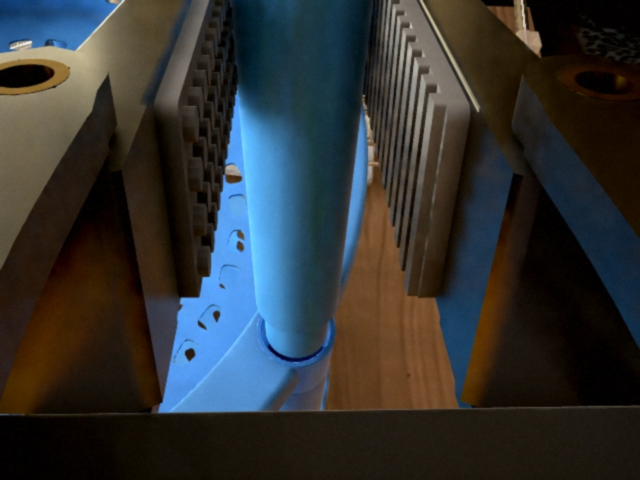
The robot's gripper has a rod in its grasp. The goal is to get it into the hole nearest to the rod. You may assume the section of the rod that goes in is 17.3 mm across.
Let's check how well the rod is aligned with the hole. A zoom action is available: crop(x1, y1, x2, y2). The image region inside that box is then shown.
crop(190, 210, 420, 440)
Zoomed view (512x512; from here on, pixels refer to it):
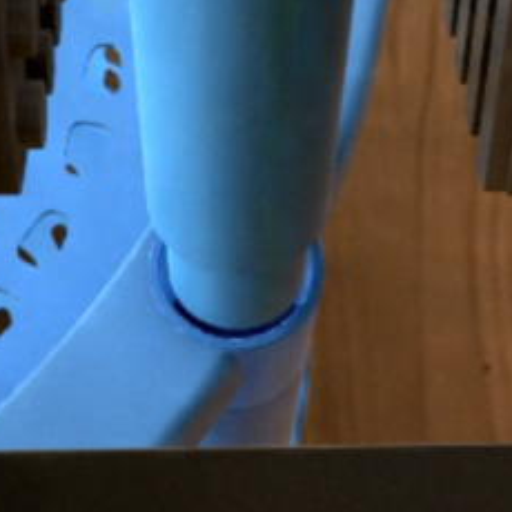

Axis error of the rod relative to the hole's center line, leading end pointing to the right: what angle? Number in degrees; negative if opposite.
+1

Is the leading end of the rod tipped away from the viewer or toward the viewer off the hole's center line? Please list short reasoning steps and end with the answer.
Leading end at (237, 269)
50 mm back along its center line: (241, 30)
If it were straight, that would be at (243, 86)
The difference has a component of 57.7 px away from the viewer
At about 9.05 px/mm, that's 57.7 / 9.05 = 6.4 mm
Its top leans asin(6.4 / 50) = 7° that way, so its leading end points toward the viewer
So: toward

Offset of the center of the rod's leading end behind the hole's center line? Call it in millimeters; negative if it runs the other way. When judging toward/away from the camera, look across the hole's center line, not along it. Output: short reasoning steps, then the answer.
Leading end at (237, 269), hole at (236, 264)
Gap along the axis ≈ 3.1 mm
Pushed straight in, it lands at (237, 277)
Its miss has a component of 13.2 px toward the viewer
Scale that way ≈ 7.4 px/mm
Offset = 13.2 / 7.4 = 1.8 mm
So: -1.8

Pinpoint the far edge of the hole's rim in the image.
(238, 194)

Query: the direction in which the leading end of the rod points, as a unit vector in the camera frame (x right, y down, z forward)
[-0.04, 0.58, 0.81]
